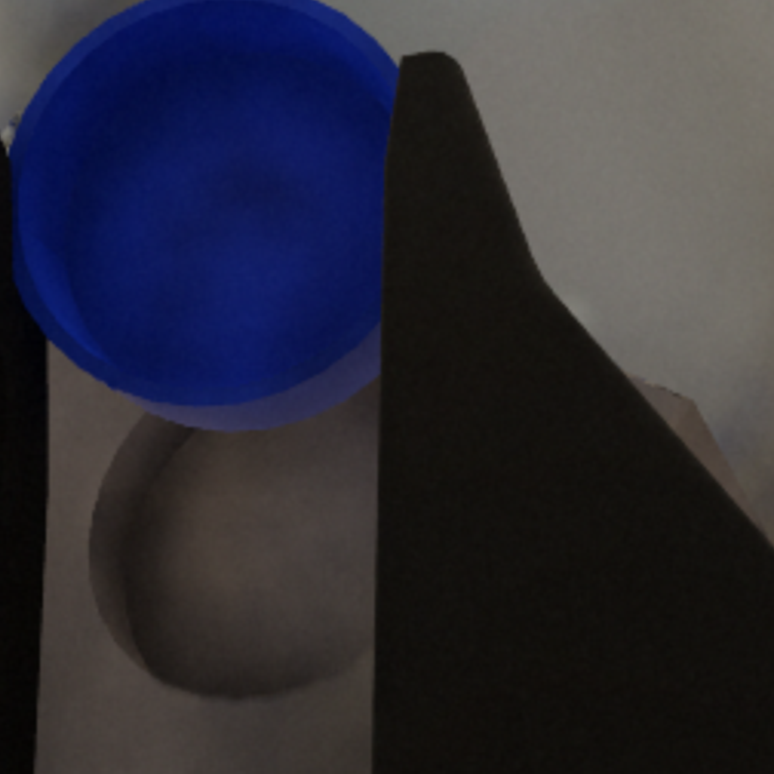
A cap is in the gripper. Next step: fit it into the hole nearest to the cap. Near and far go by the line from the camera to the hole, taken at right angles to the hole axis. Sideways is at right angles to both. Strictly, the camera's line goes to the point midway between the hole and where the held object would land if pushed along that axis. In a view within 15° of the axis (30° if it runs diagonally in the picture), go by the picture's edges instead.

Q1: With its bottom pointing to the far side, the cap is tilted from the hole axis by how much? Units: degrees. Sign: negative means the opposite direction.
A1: 21.8

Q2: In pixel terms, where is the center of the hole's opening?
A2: (267, 507)

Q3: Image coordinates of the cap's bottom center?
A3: (247, 233)

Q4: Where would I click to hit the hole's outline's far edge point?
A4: (171, 386)

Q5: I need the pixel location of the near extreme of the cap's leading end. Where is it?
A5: (379, 382)

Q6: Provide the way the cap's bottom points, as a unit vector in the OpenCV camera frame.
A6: [0.22, 0.29, 0.93]

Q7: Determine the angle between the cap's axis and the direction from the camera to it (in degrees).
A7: 20.3 degrees

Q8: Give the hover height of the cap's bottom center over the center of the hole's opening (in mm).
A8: 26.4 mm

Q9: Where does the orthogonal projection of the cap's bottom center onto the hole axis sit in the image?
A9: (117, 342)

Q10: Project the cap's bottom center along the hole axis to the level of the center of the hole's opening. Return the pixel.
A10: (382, 409)
